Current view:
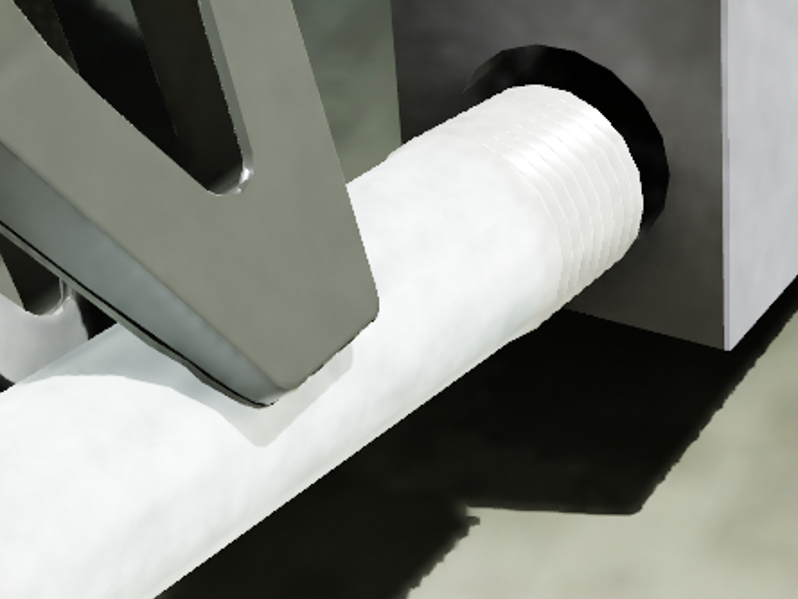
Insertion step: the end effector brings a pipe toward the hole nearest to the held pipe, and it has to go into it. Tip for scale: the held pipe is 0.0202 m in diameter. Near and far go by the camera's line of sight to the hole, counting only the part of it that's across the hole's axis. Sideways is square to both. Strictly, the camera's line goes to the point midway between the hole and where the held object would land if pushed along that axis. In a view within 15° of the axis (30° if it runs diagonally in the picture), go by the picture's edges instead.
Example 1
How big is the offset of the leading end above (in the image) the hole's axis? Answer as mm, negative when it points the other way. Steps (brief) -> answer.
Leading end at (552, 180), hole at (560, 150)
Gap along the axis ≈ 2.8 mm
Pushed straight in, it lands at (566, 167)
Its miss has a component of 16.2 px toward the bottom of the picture
Scale that way ≈ 10.85 px/mm
Offset = 16.2 / 10.85 = 1.5 mm
Final answer: -1.5
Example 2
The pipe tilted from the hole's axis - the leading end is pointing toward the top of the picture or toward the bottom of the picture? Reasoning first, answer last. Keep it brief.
Leading end at (552, 180)
50 mm back along its center line: (210, 406)
If it were straight, that would be at (251, 463)
The difference has a component of 69.1 px toward the top of the picture
At about 12.64 px/mm, that's 69.1 / 12.64 = 5.5 mm
Its rear end leans asin(5.5 / 50) = 6° that way, so its leading end points toward the bottom of the picture
Final answer: down
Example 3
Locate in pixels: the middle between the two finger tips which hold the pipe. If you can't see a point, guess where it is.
(230, 410)
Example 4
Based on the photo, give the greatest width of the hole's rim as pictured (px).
235
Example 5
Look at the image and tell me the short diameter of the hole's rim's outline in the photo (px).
180
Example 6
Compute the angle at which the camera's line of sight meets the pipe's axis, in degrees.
40
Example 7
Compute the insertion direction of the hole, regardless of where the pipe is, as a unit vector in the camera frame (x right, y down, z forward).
[0.63, -0.45, 0.63]
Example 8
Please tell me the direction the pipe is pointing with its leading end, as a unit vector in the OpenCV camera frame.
[0.70, -0.36, 0.62]
